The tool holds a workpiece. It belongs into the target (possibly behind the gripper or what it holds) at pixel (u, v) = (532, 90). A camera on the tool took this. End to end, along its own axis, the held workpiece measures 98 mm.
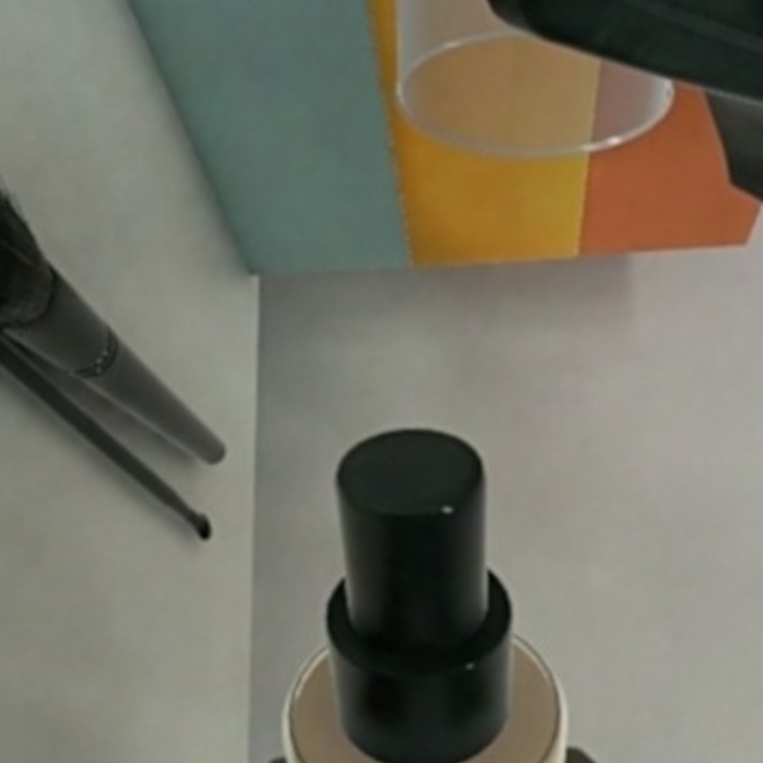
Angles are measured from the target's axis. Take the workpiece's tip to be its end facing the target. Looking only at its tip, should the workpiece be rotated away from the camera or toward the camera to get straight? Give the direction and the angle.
Toward the camera, 8°

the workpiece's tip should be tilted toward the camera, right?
yes

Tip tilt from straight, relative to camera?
8° away from the camera.

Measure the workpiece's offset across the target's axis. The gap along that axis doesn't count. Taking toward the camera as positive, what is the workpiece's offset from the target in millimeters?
8.7 mm

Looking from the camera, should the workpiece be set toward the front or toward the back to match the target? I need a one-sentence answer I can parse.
It should be set toward the back.

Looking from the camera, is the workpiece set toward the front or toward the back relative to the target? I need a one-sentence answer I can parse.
It is set toward the front.

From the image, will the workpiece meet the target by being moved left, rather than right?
No
